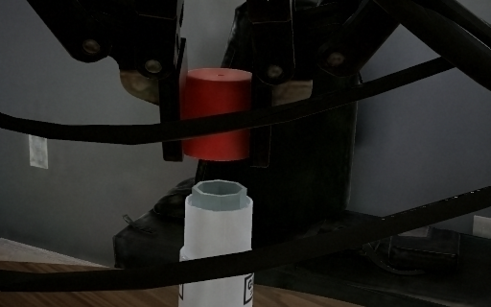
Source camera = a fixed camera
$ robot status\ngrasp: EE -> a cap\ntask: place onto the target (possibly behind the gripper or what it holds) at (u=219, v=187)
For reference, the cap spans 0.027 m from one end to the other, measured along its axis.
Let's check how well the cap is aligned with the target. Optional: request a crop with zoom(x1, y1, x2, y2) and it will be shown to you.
zoom(90, 70, 310, 290)
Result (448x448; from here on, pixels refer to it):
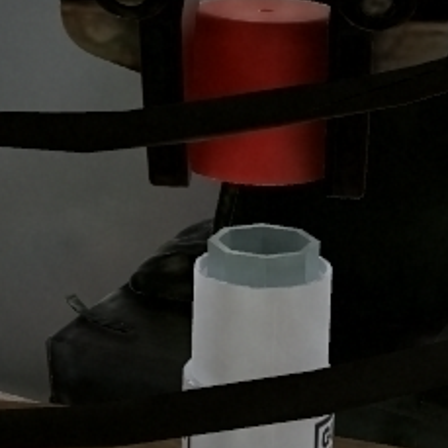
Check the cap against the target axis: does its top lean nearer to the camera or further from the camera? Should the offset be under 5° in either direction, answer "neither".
neither
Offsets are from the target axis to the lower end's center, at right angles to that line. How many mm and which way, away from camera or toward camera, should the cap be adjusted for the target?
2.5 mm toward the camera.
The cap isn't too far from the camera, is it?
Yes, it is.
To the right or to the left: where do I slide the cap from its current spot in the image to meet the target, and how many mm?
To the right, 1.0 mm
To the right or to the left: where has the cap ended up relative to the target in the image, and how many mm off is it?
To the left, 1.0 mm
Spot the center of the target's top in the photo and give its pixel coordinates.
(264, 240)
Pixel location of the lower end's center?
(261, 163)
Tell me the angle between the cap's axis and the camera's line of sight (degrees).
74.1°
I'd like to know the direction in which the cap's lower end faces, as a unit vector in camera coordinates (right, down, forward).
[-0.04, 0.96, 0.28]
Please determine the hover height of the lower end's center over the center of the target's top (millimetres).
12.9 mm
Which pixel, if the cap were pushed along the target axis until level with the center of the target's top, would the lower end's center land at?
(258, 235)
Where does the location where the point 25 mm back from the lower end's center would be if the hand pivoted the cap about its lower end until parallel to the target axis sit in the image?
(266, 17)
